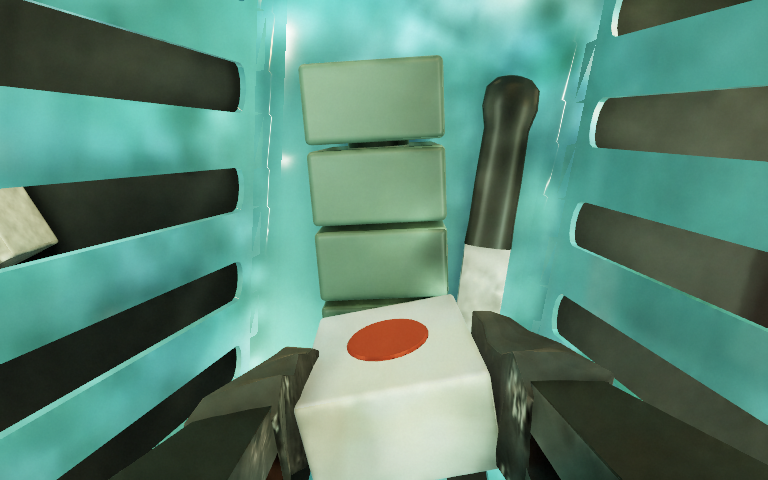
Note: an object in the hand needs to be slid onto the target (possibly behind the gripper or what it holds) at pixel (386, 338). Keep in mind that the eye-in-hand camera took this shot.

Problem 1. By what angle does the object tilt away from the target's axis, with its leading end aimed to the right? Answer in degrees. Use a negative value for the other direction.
-3.0

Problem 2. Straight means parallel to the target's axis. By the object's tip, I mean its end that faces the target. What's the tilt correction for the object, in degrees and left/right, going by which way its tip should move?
3.0° right

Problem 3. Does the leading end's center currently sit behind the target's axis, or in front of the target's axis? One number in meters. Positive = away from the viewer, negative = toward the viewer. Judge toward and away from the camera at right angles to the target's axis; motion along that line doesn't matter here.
-0.003

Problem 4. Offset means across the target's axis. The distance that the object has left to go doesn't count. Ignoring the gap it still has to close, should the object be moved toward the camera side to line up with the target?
No

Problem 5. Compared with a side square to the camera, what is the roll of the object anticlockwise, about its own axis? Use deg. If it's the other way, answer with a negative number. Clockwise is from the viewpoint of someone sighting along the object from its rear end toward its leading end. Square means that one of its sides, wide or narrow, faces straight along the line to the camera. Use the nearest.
6.6

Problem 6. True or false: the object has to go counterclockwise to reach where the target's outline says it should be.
False.

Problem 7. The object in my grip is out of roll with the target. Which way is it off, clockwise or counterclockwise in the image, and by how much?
Counterclockwise, by 7.7°.
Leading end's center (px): (393, 339)
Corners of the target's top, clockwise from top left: (320, 308), (449, 302), (451, 367), (326, 372)
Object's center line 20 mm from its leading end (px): (396, 381)
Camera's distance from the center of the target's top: 12.7 cm
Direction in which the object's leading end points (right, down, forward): [-0.02, -0.24, 0.97]
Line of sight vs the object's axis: 26.6 degrees
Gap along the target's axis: 0.007 m
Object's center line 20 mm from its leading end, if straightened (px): (391, 381)
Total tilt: 3.0 degrees
